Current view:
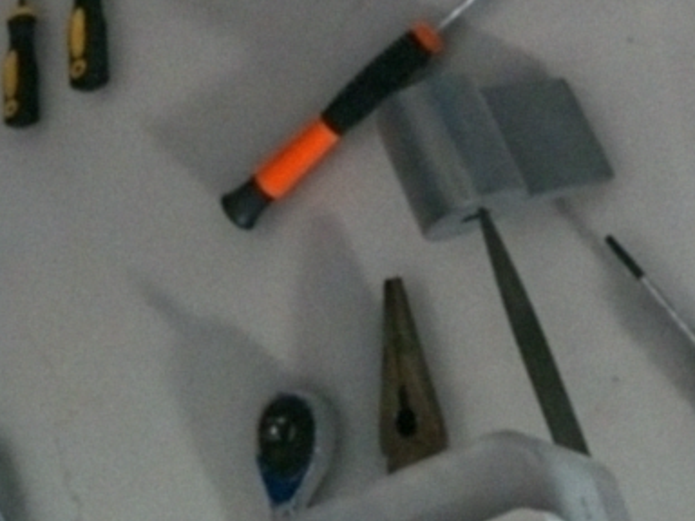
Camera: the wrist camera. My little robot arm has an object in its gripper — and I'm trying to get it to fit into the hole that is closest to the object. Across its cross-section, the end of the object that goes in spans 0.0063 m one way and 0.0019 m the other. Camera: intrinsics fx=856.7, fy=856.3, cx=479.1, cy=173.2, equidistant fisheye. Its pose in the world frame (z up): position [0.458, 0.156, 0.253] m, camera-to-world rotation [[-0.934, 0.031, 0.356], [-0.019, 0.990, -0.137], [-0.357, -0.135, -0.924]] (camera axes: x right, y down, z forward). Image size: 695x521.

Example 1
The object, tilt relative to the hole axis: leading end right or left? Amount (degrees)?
Right, 4 deg
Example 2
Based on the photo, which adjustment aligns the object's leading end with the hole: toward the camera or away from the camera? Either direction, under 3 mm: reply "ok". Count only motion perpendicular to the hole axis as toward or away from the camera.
Away
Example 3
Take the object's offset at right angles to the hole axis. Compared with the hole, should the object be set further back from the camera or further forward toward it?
Further back
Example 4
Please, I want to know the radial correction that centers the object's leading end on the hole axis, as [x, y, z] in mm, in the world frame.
[5.6, 2.9, -14.0]
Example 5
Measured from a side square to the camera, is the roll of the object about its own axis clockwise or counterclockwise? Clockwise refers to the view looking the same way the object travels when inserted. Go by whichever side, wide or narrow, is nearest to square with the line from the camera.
Clockwise
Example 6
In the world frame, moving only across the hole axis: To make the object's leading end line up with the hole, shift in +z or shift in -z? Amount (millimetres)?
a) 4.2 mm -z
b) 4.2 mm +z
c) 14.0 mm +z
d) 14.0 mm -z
d
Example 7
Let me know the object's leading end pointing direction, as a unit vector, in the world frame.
[0.43, -0.89, -0.17]
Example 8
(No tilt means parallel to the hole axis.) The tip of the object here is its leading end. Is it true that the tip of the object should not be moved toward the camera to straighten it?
No
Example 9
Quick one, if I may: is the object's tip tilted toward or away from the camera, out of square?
Away
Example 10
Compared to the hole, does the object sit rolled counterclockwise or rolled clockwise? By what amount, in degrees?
Can't tell exactly from this view: probably between 10 deg clockwise and 23 deg counterclockwise. I'd look again from closer, or from another side.
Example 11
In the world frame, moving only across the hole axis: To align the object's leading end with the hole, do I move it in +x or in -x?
+x
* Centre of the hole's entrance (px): [476, 216]
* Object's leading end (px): [480, 207]
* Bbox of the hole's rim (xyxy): [458, 209, 494, 224]
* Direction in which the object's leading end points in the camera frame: [-0.32, -0.84, 0.43]
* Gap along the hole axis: 2.3 mm
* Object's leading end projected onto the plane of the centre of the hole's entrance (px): [477, 199]
